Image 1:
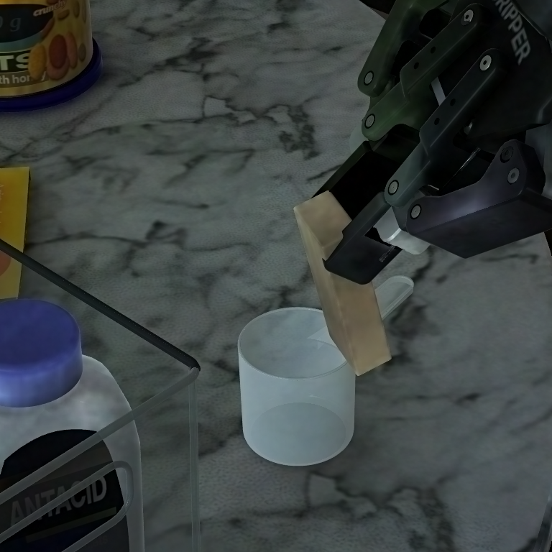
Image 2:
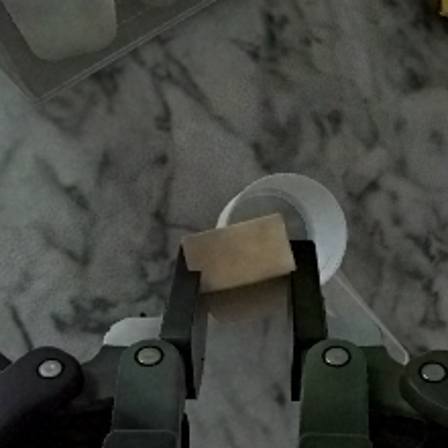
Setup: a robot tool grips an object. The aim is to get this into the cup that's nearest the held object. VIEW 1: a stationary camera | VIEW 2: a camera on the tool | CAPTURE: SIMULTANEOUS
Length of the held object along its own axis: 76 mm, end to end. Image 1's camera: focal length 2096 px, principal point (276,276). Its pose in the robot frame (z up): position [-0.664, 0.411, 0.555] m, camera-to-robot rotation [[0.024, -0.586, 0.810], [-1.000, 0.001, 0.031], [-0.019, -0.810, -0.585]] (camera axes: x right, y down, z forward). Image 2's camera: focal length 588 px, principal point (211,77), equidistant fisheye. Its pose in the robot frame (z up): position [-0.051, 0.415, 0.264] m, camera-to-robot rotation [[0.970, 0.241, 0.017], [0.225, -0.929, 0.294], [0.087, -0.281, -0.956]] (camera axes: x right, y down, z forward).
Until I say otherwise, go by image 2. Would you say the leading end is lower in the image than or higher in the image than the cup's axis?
lower
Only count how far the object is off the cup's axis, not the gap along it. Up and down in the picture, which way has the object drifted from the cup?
Down
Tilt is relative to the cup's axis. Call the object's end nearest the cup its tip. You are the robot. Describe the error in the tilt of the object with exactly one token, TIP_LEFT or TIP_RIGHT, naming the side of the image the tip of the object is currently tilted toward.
TIP_RIGHT
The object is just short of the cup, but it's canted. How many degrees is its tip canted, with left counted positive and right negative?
-10°
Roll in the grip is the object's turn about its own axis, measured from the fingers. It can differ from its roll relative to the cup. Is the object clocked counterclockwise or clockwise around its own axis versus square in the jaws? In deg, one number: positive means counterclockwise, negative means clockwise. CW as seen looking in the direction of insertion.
14
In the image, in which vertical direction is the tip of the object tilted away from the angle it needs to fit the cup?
Down
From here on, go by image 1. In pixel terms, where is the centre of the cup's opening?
(296,342)
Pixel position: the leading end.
(360,347)
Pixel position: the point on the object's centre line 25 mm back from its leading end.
(349,307)
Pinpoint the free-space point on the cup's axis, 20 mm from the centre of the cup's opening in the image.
(296,301)
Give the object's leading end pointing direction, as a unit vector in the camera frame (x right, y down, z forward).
[0.20, 0.65, 0.74]
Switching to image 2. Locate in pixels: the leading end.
(248,296)
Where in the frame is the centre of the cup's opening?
(287,235)
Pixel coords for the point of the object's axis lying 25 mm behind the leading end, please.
(246,286)
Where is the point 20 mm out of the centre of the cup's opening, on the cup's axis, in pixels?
(299,234)
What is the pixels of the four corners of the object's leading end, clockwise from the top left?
(210,284), (277,268), (287,308), (219,325)
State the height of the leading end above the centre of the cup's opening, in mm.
5
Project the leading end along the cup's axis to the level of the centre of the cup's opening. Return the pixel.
(246,295)
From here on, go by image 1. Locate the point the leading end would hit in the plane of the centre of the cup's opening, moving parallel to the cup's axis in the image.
(360,357)
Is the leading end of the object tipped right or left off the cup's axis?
right
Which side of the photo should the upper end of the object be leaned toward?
The right.
